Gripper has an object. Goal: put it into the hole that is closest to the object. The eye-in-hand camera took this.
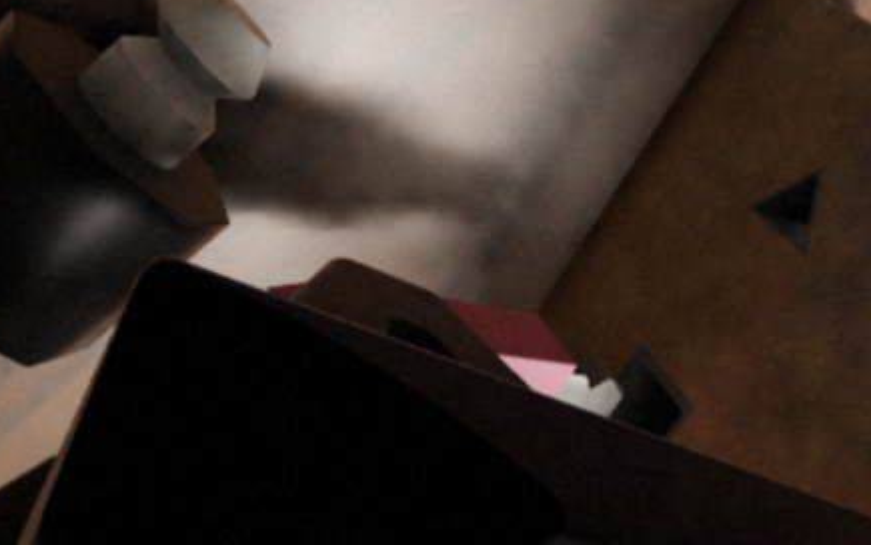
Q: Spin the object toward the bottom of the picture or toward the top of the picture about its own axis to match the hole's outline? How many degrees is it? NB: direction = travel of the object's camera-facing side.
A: down, 2°
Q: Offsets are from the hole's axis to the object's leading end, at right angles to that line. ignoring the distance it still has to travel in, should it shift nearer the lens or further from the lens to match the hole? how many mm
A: further from the lens, 7.1 mm
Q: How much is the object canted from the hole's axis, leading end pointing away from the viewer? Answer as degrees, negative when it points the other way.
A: +1
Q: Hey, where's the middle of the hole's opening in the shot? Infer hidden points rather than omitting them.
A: (623, 432)
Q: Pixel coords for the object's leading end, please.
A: (602, 403)
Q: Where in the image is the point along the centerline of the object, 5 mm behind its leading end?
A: (578, 400)
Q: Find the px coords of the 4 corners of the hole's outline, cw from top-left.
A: (638, 357), (683, 412), (608, 508), (571, 450)
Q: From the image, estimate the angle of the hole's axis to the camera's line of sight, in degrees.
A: 43°
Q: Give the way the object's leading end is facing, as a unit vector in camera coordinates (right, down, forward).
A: [0.81, 0.19, 0.56]
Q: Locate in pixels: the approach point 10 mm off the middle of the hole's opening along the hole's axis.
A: (579, 428)
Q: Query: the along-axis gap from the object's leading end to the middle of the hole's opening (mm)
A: 12.6 mm
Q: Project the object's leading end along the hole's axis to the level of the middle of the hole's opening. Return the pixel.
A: (659, 410)
